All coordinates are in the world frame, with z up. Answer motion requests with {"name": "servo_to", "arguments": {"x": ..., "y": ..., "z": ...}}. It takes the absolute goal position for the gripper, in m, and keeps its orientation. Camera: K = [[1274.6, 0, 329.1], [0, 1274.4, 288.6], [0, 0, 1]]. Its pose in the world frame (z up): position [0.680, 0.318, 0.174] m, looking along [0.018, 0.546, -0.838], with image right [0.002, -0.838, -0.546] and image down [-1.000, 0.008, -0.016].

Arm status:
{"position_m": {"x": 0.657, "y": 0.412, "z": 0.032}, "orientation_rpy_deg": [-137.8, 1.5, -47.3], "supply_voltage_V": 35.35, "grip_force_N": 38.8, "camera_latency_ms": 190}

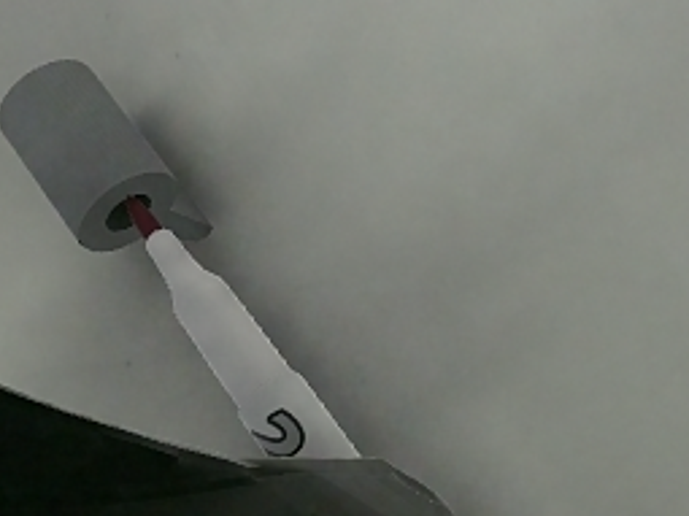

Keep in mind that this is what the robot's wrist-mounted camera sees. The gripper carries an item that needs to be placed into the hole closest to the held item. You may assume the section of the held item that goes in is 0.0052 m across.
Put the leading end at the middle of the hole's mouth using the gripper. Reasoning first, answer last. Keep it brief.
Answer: Now at {"x": 0.657, "y": 0.412, "z": 0.032}
Move by {"x": -0.002, "y": 0.003, "z": -0.004}
x: 0.657 - 0.002 = 0.655
y: 0.412 + 0.003 = 0.415
z: 0.032 - 0.004 = 0.028
Answer: {"name": "servo_to", "arguments": {"x": 0.655, "y": 0.415, "z": 0.028}}
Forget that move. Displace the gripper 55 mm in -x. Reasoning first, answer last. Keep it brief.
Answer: Now at {"x": 0.657, "y": 0.412, "z": 0.032}
Move by {"x": -0.055, "y": 0.000, "z": 0.000}
x: 0.657 - 0.055 = 0.602
y: 0.412 + 0.000 = 0.412
z: 0.032 + 0.000 = 0.032
Answer: {"name": "servo_to", "arguments": {"x": 0.602, "y": 0.412, "z": 0.032}}
